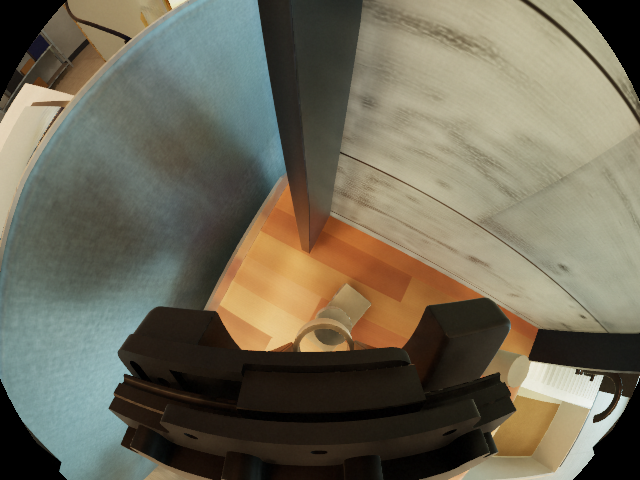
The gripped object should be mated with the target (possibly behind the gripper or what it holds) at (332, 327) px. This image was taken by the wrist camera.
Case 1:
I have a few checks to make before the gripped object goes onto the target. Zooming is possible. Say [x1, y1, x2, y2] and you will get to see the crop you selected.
[270, 300, 390, 420]
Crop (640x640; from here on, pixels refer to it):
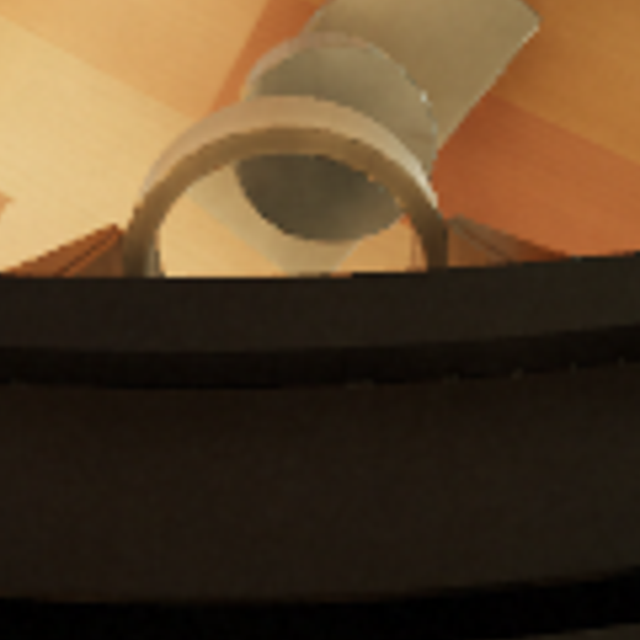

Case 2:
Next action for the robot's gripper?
Tilt the gripped object's rear end 7° up in the image, pivoting on its leading end. Move the gripped object 6.9 mm right and 11.0 mm up in the image. Then guide it straight on.
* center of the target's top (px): (334, 145)
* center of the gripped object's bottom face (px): (285, 241)
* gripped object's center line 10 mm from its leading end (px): (286, 268)
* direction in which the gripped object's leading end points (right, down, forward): [0.01, 0.09, 1.00]

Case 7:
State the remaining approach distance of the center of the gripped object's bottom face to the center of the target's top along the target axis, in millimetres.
Unclear from nearly end-on: about 0 to 15 mm. A side view would settle it.
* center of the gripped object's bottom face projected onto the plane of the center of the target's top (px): (284, 222)
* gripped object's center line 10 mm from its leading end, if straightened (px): (286, 258)
